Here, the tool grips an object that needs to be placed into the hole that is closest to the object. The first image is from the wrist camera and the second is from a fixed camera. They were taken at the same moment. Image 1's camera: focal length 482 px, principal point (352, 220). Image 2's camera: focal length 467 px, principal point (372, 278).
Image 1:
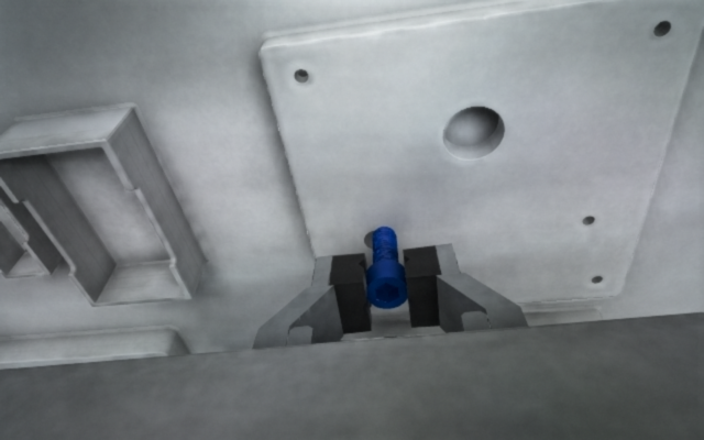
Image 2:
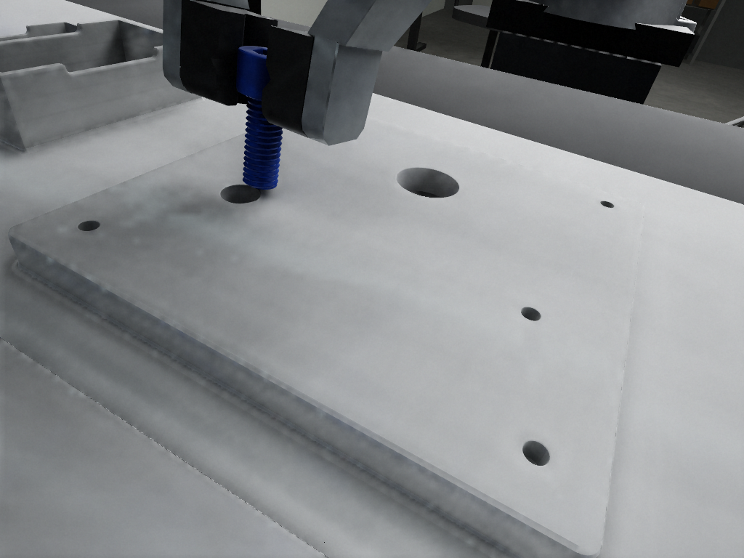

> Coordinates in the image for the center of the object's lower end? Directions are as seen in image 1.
(384, 236)
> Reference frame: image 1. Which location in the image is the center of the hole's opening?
(377, 240)
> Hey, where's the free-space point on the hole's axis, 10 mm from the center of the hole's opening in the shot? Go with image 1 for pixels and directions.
(377, 261)
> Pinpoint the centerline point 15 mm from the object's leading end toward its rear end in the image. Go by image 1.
(385, 264)
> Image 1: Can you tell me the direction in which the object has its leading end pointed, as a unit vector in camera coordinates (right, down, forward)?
[0.02, -0.55, 0.83]
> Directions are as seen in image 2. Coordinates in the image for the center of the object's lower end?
(260, 182)
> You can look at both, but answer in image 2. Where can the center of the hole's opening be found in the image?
(240, 193)
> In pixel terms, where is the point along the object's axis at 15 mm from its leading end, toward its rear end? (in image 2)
(265, 118)
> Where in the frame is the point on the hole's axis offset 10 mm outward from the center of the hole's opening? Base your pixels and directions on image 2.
(238, 153)
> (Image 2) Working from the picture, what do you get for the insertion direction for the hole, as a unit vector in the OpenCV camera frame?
[-0.13, 0.78, 0.62]
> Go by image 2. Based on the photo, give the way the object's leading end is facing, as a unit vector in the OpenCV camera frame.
[-0.20, 0.82, 0.54]
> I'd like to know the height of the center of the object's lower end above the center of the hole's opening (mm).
2.3
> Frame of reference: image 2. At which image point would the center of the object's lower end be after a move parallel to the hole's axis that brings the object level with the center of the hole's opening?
(260, 191)
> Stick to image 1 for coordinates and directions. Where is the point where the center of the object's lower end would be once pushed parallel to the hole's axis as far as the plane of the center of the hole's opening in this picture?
(384, 231)
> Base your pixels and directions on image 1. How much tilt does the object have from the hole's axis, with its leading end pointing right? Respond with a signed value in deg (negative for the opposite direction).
-1
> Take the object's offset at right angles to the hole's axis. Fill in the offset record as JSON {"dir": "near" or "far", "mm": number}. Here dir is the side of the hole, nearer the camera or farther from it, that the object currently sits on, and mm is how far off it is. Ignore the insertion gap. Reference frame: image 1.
{"dir": "near", "mm": 3.9}
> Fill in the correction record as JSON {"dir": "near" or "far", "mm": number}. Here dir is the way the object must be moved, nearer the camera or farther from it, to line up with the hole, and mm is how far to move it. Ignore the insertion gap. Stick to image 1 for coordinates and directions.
{"dir": "far", "mm": 3.9}
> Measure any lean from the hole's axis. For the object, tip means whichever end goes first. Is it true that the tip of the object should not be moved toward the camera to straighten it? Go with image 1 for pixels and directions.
No
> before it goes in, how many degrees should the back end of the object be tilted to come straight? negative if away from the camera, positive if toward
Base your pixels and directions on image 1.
-7°
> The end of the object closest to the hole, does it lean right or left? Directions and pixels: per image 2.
It leans left.
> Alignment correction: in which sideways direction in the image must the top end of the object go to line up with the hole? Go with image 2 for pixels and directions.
Left
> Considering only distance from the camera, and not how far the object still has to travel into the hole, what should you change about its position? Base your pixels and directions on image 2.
Move it closer to the camera
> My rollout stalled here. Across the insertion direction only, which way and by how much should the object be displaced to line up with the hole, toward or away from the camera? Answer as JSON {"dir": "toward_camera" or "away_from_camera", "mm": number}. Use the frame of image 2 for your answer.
{"dir": "toward_camera", "mm": 0.9}
